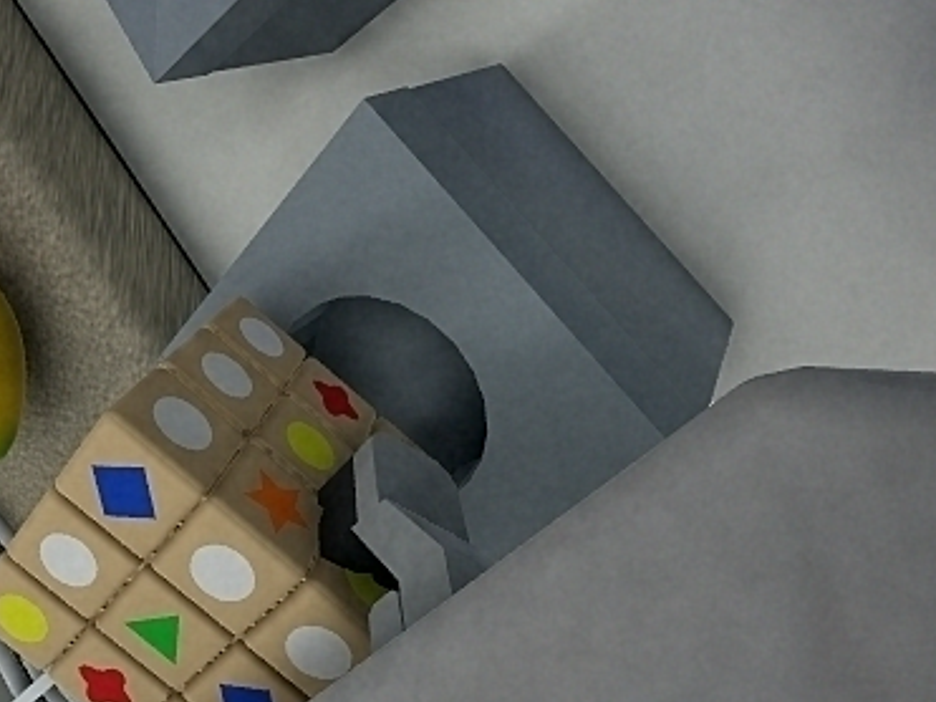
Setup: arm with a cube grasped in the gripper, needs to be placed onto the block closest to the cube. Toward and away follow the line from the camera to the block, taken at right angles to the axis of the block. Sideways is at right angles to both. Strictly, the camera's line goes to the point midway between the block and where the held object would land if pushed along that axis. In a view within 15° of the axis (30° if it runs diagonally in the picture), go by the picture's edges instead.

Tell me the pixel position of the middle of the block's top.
(371, 409)

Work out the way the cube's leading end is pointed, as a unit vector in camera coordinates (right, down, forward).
[0.30, -0.44, 0.85]

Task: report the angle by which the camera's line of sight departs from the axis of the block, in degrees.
37 degrees

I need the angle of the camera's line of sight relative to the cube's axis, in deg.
35 degrees

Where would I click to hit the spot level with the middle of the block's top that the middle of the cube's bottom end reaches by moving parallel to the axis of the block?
(305, 431)

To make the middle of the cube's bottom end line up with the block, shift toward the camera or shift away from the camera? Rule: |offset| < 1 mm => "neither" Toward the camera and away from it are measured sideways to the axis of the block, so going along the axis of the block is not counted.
toward

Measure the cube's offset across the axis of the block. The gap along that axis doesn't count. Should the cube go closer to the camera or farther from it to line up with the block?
Closer

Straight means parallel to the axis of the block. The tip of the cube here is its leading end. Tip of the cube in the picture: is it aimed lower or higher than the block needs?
higher

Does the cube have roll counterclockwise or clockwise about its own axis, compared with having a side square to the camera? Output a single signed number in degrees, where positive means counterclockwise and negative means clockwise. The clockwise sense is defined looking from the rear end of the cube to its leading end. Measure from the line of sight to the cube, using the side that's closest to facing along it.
-9

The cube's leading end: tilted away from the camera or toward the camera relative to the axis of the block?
away

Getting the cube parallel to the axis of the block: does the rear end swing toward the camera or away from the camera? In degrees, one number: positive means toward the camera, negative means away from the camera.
-11

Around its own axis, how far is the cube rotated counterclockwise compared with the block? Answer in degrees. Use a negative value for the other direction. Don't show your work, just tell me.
4

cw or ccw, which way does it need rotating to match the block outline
cw

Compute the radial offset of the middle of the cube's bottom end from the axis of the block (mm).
20.1 mm
